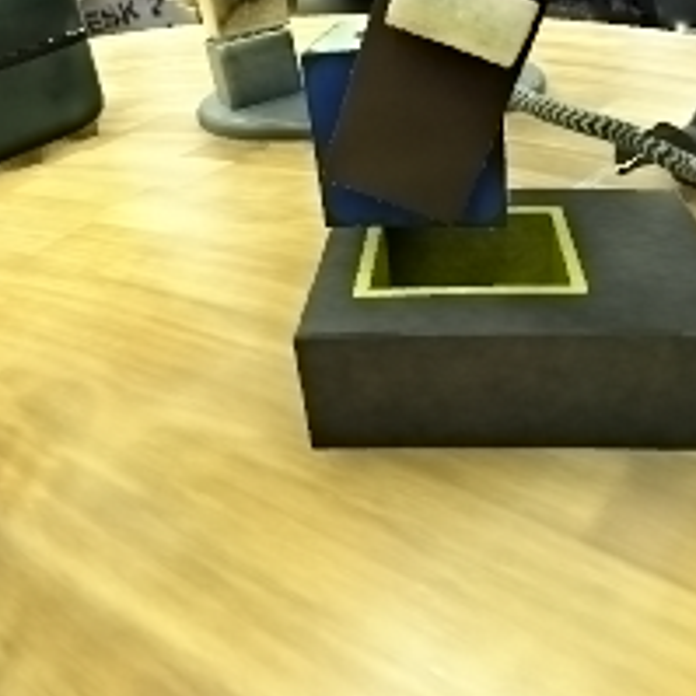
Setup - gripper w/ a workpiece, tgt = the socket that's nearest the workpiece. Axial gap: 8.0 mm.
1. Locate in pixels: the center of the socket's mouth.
(468, 245)

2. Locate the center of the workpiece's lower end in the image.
(423, 194)

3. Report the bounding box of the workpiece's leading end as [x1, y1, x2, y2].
[324, 168, 507, 228]

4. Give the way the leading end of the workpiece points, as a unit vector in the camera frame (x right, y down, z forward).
[0.17, 0.71, 0.68]

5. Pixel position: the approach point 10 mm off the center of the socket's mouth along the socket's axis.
(464, 191)

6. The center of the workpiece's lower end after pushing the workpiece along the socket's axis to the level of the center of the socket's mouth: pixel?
(427, 236)

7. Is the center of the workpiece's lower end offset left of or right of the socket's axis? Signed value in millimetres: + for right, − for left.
-7

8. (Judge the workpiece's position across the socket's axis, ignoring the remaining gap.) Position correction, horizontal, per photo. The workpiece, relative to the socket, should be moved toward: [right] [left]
Right

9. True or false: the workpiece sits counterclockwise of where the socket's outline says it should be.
False.

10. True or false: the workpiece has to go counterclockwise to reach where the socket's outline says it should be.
True.

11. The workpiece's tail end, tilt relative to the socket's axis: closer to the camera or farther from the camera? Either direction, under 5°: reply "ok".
ok

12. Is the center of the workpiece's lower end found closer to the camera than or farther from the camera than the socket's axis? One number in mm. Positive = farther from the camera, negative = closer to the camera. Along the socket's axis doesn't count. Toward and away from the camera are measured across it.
5
